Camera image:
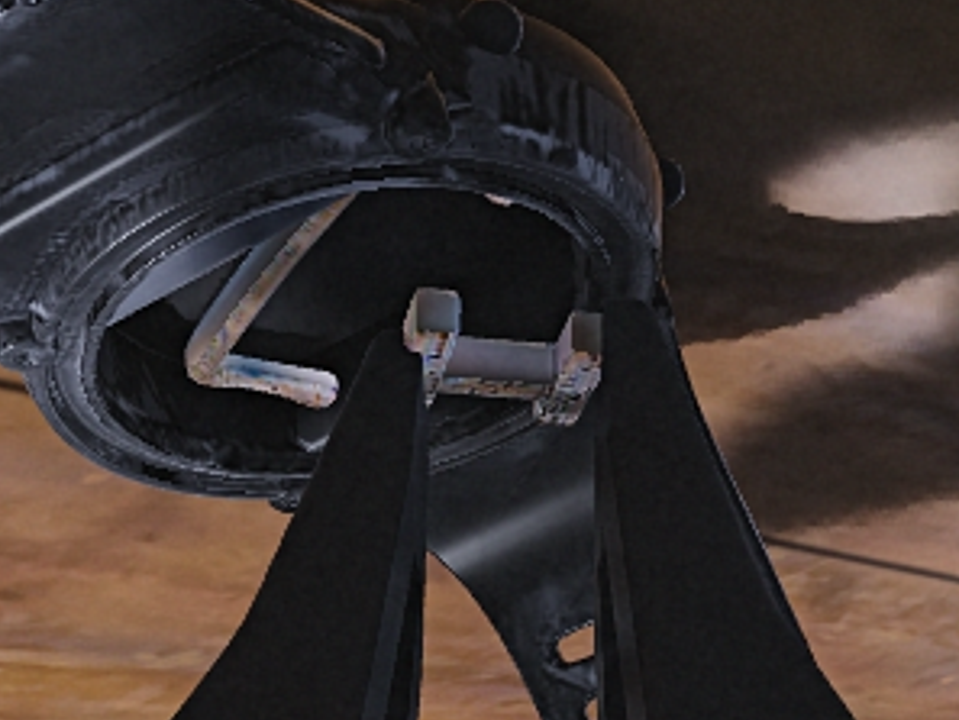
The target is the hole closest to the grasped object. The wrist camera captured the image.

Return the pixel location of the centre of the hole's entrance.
[351, 341]
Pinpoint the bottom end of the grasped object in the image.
[499, 337]
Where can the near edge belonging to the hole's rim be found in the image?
[311, 198]
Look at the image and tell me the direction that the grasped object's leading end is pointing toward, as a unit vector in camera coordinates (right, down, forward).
[0.01, -0.87, 0.49]
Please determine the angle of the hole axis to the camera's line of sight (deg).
58°
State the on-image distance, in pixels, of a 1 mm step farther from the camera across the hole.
7.4
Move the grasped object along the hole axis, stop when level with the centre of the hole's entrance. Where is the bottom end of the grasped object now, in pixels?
[490, 301]
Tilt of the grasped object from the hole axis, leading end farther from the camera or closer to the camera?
closer
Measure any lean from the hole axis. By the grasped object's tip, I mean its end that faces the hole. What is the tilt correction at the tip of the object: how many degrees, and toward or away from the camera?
4° away from the camera
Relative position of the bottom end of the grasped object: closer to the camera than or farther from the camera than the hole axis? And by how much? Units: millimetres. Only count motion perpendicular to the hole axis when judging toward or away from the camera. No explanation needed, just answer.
closer, 0.9 mm
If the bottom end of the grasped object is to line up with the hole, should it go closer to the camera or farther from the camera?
farther
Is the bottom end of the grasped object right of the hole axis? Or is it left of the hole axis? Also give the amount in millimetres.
right, 10.2 mm
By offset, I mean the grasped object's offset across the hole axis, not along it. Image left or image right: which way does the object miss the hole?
Image right
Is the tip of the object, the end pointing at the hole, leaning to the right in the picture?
Yes
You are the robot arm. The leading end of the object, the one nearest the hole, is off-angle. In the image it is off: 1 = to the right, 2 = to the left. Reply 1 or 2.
1
